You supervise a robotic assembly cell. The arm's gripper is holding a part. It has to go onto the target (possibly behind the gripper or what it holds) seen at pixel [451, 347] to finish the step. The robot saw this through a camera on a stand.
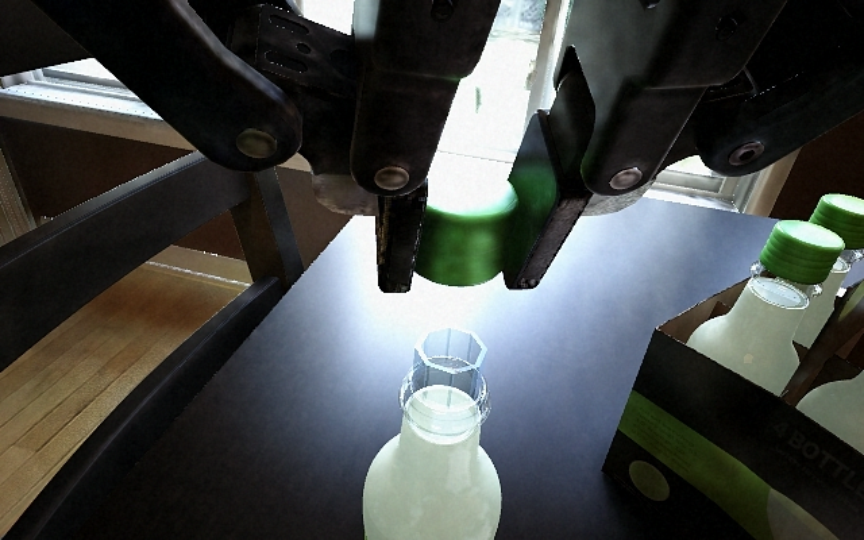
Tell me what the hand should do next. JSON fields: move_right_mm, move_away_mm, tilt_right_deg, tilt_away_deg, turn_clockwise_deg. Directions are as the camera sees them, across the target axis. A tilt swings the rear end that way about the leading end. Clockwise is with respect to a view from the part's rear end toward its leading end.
{"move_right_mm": 2.3, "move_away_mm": 4.9, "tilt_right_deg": -1, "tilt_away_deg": 5, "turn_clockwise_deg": 0}
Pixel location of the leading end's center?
(453, 253)
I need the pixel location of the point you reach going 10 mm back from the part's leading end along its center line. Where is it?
(458, 218)
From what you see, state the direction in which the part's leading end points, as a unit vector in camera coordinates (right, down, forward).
[-0.09, 0.77, 0.63]
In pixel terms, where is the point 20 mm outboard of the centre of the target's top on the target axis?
(458, 290)
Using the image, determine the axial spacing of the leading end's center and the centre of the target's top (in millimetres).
33.9
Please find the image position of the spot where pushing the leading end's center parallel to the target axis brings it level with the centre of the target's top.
(441, 358)
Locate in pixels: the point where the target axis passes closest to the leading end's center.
(464, 244)
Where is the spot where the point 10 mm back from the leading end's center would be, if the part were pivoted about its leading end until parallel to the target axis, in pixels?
(458, 216)
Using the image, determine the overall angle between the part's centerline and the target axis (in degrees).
6
